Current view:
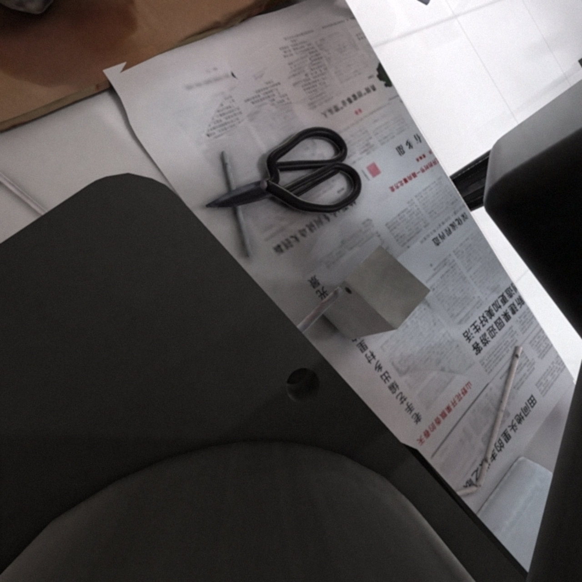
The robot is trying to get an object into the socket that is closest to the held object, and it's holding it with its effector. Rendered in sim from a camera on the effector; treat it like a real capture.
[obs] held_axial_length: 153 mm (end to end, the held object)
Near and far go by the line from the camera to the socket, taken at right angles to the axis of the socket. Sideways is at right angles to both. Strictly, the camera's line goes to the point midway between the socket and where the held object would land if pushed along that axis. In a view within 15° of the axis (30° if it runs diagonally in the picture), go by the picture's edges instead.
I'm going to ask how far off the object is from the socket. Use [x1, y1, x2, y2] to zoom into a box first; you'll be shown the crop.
[280, 240, 380, 340]
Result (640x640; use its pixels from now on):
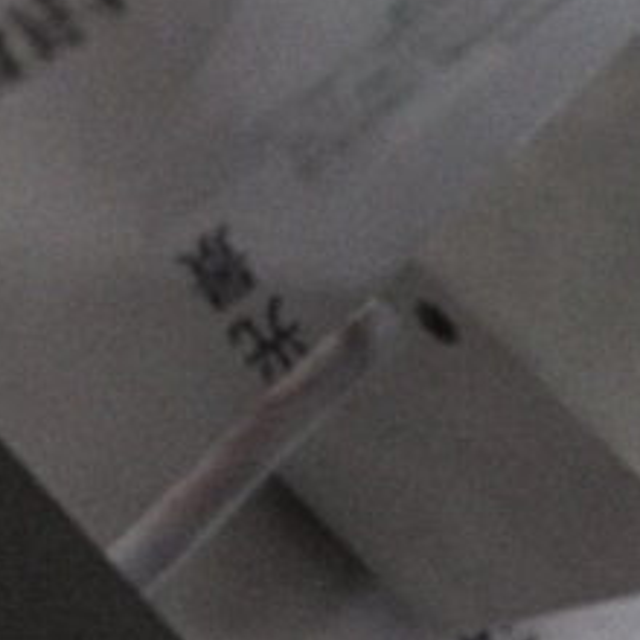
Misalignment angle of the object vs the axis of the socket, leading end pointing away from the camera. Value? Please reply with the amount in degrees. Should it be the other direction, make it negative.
-5.6
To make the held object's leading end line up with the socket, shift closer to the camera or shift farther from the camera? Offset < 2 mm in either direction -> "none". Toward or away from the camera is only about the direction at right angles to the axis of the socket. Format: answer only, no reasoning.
Farther
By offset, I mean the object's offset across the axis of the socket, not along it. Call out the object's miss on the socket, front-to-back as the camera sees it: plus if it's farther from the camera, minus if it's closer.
-6 mm
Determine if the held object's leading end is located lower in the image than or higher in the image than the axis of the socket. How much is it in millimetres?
Higher, 3 mm
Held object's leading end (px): (389, 317)
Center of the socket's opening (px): (435, 322)
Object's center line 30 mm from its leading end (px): (163, 540)
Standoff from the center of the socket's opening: 6 mm
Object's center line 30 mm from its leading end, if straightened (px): (165, 535)
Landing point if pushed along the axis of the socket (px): (429, 279)
